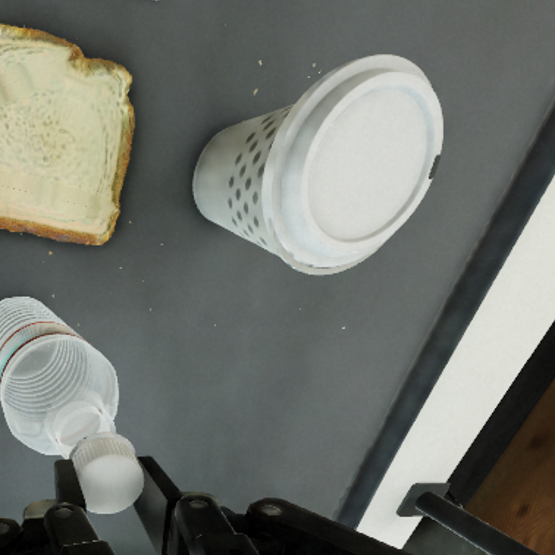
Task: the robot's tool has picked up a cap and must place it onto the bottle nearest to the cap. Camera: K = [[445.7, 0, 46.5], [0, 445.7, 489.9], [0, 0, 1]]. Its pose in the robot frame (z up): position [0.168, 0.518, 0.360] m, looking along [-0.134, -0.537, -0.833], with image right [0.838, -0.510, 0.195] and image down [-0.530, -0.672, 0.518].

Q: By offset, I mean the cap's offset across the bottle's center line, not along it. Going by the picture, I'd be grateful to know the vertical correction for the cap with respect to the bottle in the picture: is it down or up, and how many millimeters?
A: Up, 1.2 mm

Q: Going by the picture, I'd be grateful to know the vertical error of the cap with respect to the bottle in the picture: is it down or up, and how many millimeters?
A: Down, 1.2 mm

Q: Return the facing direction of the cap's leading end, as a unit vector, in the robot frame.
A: [0.11, -0.02, -0.99]

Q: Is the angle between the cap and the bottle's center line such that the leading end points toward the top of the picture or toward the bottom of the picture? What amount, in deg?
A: Up, 2°

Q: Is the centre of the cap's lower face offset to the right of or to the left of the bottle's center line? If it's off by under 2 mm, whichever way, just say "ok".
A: ok

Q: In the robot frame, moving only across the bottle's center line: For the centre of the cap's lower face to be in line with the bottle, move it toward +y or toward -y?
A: +y

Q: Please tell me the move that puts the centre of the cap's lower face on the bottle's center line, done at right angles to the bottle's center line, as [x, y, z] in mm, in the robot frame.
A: [0.4, 1.2, 0.0]

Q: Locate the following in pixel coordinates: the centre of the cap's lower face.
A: (100, 463)

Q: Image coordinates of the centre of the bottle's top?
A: (85, 437)

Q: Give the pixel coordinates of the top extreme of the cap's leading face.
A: (103, 431)

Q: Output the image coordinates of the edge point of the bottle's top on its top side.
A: (86, 412)

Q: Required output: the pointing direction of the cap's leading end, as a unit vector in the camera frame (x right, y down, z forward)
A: [-0.09, -0.56, 0.83]

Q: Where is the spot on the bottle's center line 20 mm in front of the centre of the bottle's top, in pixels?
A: (99, 458)

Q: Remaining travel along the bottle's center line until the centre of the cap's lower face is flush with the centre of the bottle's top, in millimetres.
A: 21.5 mm

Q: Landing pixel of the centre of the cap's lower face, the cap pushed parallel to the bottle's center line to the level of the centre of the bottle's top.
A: (85, 439)

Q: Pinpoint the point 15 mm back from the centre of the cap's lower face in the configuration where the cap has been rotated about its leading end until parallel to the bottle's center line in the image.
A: (113, 483)

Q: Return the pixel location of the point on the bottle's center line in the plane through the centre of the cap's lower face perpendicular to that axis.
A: (100, 460)
